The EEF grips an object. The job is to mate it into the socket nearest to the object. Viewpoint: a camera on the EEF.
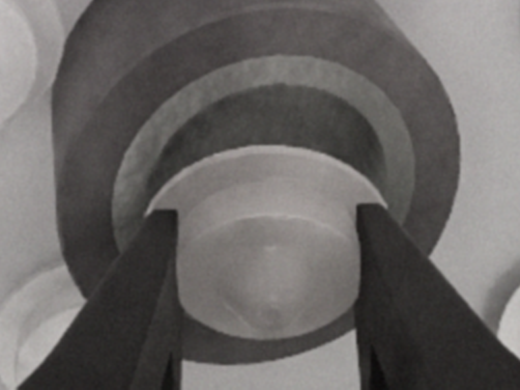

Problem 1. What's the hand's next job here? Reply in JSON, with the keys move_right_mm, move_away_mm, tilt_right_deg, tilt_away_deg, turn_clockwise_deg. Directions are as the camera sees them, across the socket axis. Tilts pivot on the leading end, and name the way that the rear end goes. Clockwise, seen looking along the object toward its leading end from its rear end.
{"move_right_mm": 1.5, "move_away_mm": 2.2, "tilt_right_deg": 15, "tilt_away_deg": -10, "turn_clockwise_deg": 0}
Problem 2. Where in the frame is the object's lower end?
x=266, y=227
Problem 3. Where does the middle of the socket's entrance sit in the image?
x=268, y=196
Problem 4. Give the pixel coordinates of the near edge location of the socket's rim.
x=229, y=94
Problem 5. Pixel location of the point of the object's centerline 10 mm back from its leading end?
x=269, y=303
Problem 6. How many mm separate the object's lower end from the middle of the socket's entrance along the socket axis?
7.9 mm
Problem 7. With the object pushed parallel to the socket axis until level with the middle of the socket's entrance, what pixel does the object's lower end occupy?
x=251, y=187
